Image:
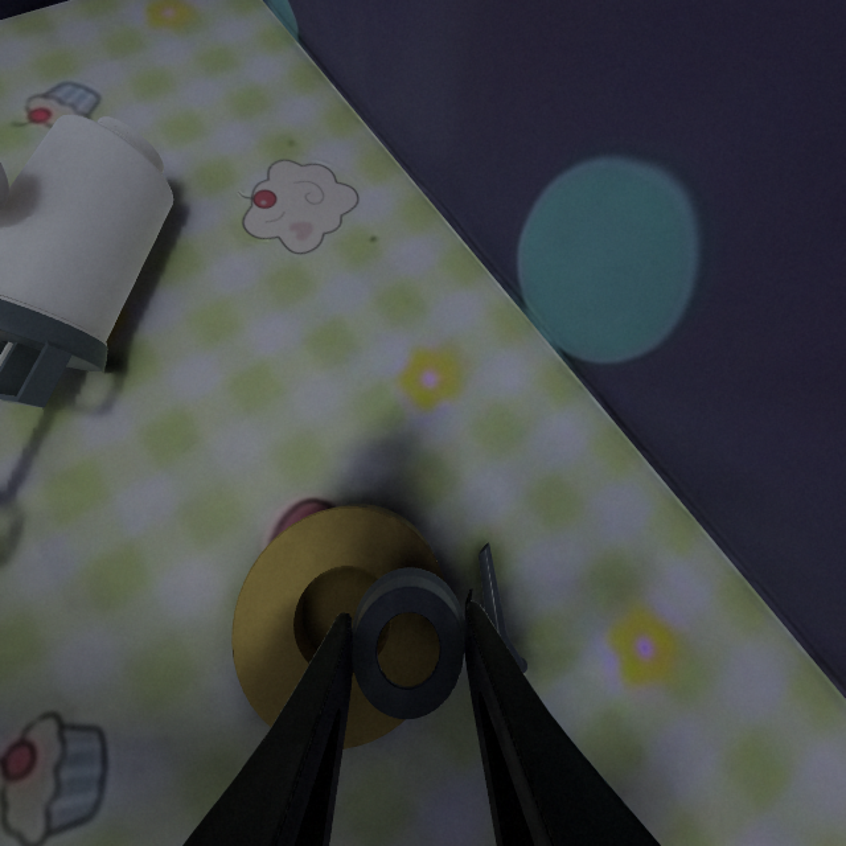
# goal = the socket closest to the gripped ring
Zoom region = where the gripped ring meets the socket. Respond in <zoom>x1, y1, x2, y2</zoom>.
<zoom>210, 460, 570, 820</zoom>
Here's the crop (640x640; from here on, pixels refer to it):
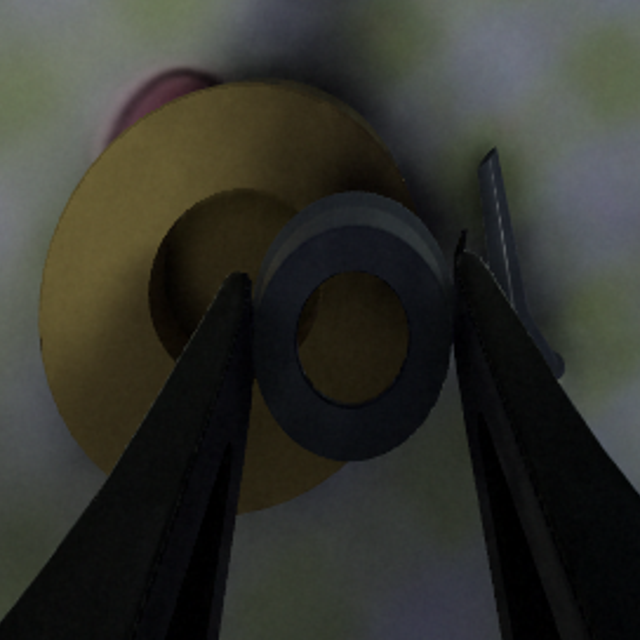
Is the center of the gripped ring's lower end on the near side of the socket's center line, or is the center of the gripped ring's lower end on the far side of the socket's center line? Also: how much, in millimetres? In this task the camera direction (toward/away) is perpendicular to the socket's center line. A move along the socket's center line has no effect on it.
near side, 10.2 mm
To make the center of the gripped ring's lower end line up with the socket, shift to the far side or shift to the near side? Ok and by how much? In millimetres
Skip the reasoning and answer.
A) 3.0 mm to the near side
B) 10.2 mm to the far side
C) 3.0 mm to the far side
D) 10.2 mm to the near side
B
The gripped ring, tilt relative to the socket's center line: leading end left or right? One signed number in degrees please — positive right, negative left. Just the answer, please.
2
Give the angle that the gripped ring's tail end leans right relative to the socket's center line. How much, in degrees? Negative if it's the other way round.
-2
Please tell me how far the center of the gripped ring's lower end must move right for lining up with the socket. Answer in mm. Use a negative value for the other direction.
-23.3
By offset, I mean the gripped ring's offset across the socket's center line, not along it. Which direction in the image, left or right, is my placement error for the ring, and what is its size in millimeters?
Right, 23.3 mm
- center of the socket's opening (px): (237, 282)
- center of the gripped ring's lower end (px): (353, 301)
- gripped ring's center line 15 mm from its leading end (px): (352, 336)
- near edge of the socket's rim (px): (261, 190)
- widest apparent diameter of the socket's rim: 197 px
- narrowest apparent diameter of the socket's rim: 172 px
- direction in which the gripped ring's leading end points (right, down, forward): [-0.04, 0.32, 0.95]
